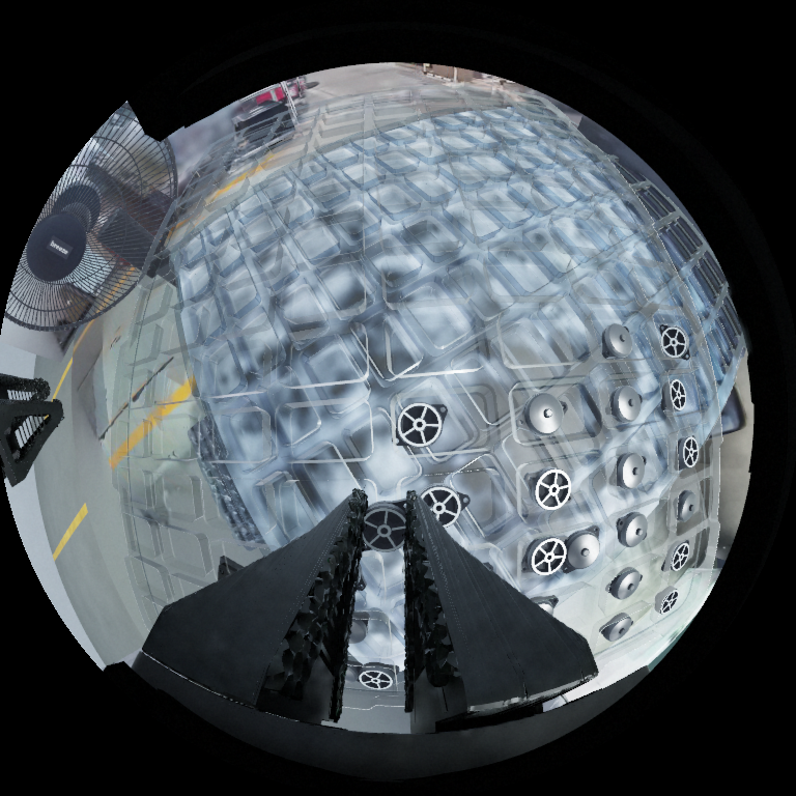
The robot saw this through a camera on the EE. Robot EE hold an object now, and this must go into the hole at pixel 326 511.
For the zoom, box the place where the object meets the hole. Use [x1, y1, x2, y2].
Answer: [230, 360, 590, 720]
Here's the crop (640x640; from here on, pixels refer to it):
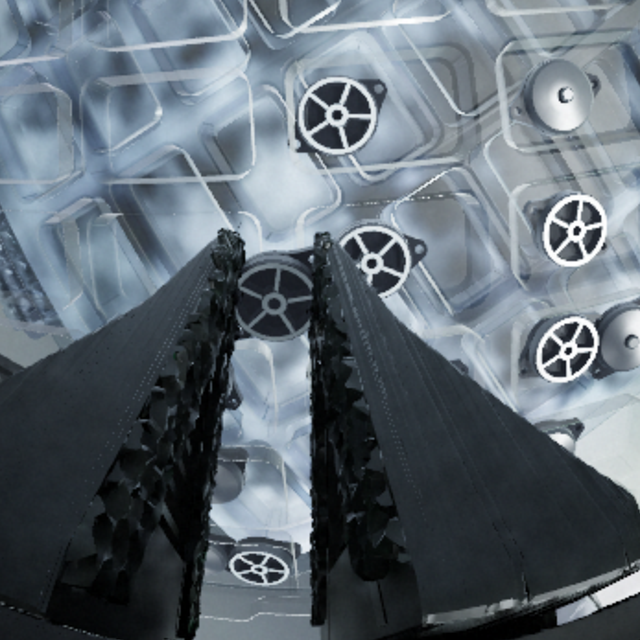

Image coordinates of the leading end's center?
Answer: (276, 292)

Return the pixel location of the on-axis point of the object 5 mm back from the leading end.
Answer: (274, 300)

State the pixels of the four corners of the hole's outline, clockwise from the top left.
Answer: (87, 212), (257, 210), (266, 323), (98, 317)

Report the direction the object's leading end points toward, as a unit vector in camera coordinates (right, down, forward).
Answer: [0.01, 0.08, 1.00]

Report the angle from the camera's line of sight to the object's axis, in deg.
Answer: 22

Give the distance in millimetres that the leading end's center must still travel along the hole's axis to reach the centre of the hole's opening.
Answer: 5.1 mm

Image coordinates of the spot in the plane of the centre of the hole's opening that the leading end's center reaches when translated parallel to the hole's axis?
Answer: (279, 285)

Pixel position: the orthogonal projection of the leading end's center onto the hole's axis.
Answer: (164, 274)

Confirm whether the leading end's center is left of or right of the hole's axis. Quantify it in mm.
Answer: 24.8 mm right

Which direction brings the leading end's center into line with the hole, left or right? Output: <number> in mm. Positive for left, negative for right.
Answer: 24.8

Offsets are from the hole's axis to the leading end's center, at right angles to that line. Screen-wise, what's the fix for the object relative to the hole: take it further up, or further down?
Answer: Take it further up on the screen.
